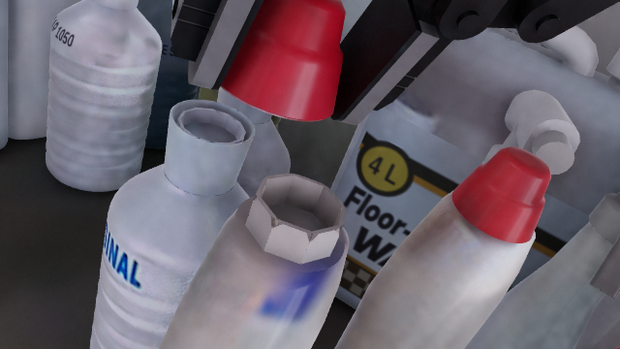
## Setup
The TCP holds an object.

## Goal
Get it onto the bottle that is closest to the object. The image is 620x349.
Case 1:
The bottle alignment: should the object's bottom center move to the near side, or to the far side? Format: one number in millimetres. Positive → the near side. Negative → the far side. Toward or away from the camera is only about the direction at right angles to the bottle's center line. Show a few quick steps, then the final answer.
Bottom at (272, 90), bottle at (302, 200)
Gap along the axis ≈ 27.8 mm
Pushed straight on, it lands at (247, 172)
Its miss has a component of 8.8 px to the far side
Scale that way ≈ 1.89 px/mm
Offset = 8.8 / 1.89 = 4.7 mm
Answer: 4.7
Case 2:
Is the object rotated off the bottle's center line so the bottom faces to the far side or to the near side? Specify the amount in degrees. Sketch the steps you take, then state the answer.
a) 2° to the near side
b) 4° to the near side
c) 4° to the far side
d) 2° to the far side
If it were straight, the object would be seen about 66° from end-on
It's seen about 70° from end-on
Its tail end leans 70 - 66 = 4° to the far side, so its bottom points to the near side
Answer: b
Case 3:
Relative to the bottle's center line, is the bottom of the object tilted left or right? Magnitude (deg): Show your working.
Bottom at (272, 90)
20 mm back along its center line: (298, 19)
If it were straight, that would be at (294, 20)
The difference has a component of 2.7 px right
At about 4.0 px/mm, that's 2.7 / 4.0 = 0.7 mm
Its tail end leans asin(0.7 / 20) = 2° that way, so its bottom points left
Answer: 2° left
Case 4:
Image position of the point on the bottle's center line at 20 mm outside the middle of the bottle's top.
(324, 145)
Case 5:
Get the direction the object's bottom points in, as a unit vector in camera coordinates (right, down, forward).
[-0.36, 0.82, 0.45]
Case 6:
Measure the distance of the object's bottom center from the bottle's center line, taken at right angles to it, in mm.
18.8
